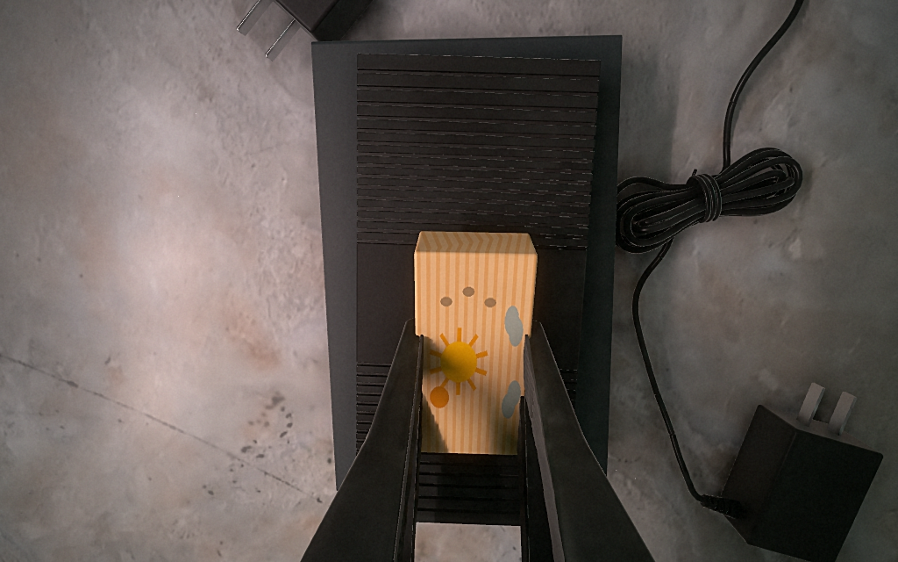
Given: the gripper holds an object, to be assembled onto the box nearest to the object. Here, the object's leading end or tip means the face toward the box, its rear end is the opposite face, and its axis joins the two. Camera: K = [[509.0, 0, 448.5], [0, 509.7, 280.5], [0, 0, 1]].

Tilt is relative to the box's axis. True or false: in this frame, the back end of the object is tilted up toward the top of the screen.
False
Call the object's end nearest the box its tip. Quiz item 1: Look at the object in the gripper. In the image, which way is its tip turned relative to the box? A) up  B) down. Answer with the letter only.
A
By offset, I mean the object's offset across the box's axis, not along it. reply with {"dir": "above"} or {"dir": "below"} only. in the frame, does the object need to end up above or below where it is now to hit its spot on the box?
{"dir": "above"}
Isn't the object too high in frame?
No
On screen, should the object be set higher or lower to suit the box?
higher
